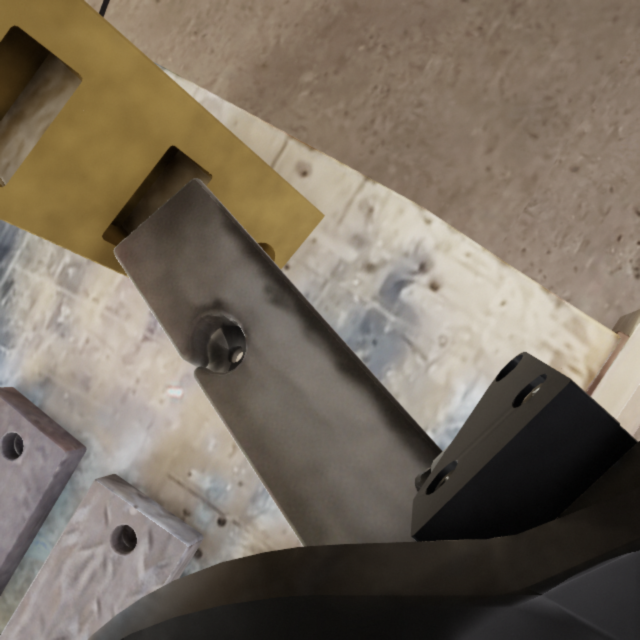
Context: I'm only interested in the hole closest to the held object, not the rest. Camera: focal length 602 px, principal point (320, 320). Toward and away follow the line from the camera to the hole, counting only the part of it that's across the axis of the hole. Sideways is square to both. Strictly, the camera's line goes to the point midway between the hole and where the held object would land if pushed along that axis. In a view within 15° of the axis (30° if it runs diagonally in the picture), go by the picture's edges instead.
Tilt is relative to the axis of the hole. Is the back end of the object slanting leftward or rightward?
It slants leftward.
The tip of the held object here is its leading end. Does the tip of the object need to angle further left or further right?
Further left
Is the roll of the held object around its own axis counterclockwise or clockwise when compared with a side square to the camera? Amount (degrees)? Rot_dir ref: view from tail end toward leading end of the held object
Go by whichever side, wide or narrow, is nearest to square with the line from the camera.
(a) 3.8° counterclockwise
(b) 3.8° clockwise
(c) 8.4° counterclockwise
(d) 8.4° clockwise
c
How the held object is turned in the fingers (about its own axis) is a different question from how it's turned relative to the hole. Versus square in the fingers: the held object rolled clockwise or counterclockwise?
Clockwise
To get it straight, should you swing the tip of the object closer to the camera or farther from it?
farther
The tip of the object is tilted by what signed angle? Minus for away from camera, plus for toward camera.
+2.3°
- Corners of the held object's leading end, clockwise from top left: (109, 249), (191, 174), (221, 206), (146, 275)
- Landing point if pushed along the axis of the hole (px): (153, 211)
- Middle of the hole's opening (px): (158, 206)
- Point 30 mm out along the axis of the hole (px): (196, 246)
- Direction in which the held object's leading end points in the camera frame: [-0.57, -0.64, 0.51]
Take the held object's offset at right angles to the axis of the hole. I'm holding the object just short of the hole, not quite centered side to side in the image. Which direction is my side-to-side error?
Leftward.
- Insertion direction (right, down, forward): [-0.60, -0.59, 0.54]
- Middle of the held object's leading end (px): (167, 227)
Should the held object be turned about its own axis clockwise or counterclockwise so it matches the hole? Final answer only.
Counterclockwise
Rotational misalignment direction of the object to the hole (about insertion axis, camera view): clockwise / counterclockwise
clockwise
